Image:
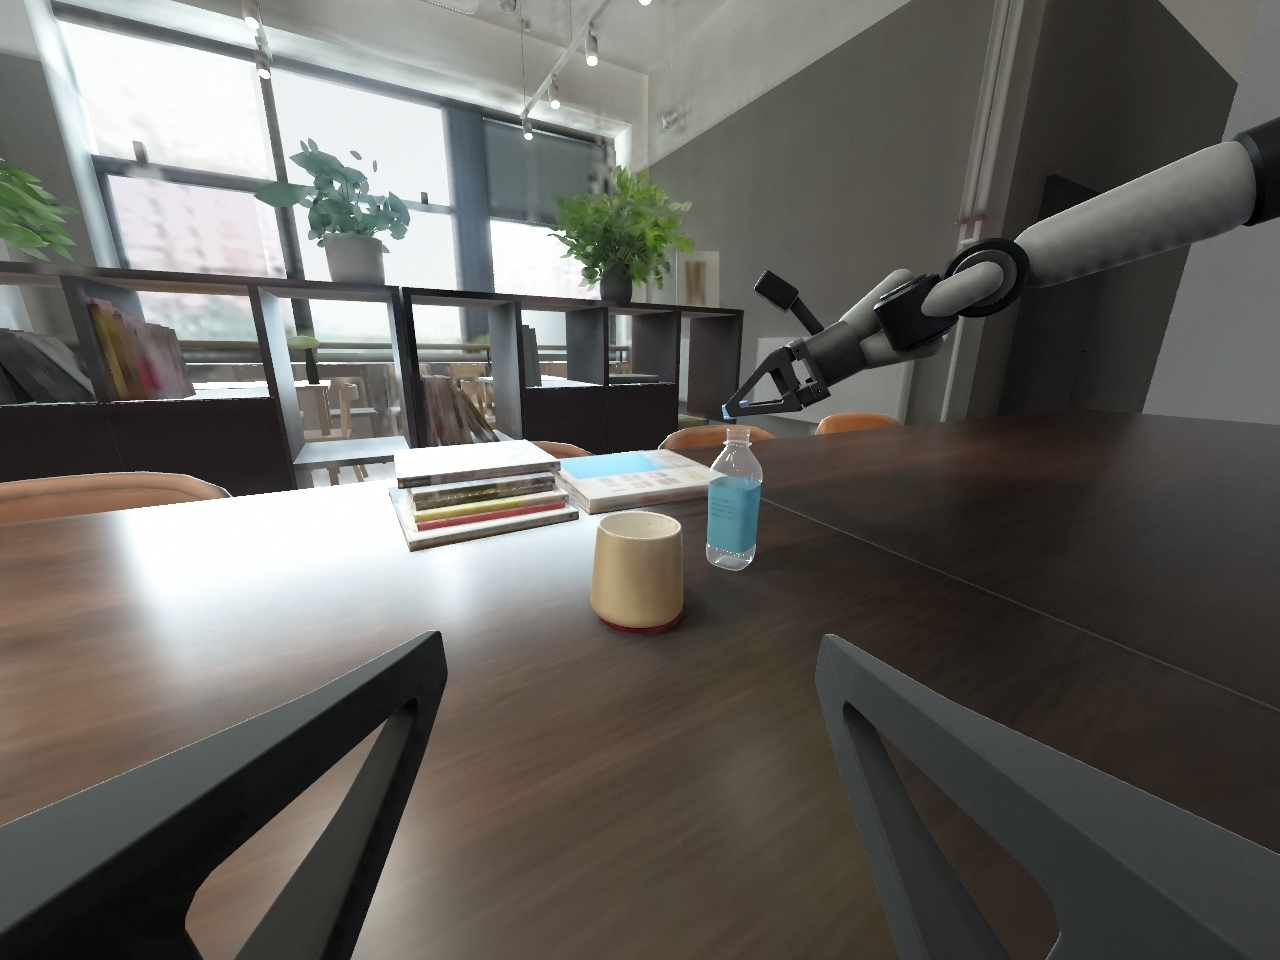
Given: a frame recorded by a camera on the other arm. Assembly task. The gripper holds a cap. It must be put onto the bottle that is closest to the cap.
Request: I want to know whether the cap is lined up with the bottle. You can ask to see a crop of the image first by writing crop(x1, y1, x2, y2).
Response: crop(700, 370, 800, 470)
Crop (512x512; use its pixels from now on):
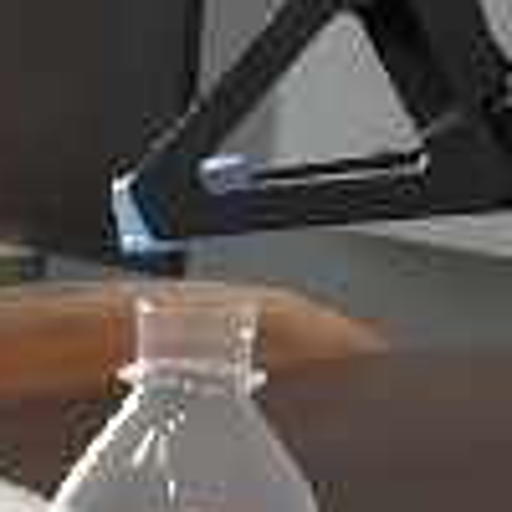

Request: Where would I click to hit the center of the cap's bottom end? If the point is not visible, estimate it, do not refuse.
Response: (191, 238)

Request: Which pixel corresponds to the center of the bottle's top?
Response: (197, 303)

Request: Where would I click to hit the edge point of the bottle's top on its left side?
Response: (135, 301)

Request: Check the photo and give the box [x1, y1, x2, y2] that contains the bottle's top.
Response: [136, 293, 258, 313]

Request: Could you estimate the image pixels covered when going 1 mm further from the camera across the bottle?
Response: 0.7

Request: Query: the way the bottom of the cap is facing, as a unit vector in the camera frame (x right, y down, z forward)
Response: [0.21, 0.96, 0.20]

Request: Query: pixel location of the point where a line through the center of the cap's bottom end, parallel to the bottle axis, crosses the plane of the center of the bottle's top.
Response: (187, 299)

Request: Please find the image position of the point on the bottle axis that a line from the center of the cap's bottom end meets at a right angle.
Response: (201, 242)

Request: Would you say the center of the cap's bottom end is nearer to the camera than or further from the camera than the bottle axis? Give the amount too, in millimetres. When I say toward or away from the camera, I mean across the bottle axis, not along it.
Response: Can't tell exactly from this view: somewhere between 17.0 mm nearer and 13.0 mm further. A closer look or another angle would help.

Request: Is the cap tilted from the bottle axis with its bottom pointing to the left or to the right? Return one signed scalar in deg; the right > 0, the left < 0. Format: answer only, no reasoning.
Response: 13

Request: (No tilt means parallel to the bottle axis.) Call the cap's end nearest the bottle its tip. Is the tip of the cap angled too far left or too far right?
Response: Too far right
